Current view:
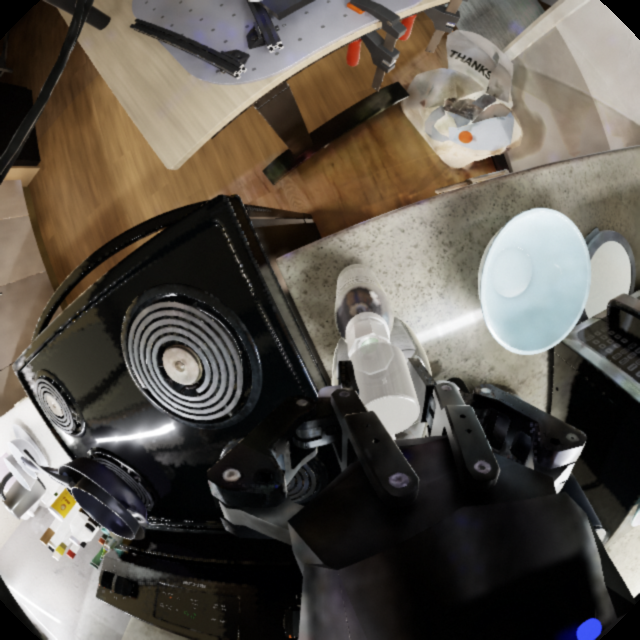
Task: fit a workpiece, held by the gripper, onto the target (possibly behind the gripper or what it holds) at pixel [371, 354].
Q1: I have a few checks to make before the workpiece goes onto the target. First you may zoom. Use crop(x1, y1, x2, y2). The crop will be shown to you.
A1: crop(320, 310, 450, 440)
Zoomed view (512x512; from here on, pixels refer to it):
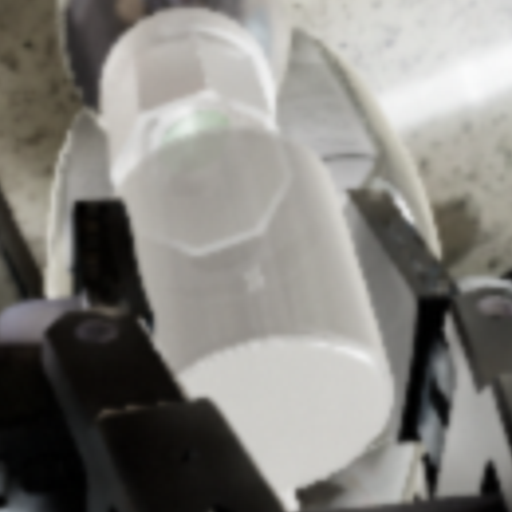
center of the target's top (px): (202, 175)
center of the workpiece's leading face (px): (222, 219)
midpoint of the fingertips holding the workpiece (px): (227, 256)
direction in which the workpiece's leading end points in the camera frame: [0.00, -0.52, 0.85]
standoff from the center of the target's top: 12 mm
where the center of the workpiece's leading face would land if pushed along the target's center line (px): (214, 185)
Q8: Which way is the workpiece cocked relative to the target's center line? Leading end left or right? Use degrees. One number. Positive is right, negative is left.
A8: -1
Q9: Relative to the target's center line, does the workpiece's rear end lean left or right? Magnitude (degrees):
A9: 1° right
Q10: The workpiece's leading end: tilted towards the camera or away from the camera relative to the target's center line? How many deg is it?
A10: 13° towards
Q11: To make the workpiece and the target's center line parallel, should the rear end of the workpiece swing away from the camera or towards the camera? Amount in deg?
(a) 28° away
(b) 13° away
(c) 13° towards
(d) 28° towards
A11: c
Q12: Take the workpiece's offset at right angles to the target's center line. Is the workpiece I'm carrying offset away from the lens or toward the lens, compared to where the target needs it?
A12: It's offset away from the lens.
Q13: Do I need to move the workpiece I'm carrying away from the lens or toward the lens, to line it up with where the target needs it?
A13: I need to move it toward the lens.
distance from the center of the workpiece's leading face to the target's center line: 3 mm
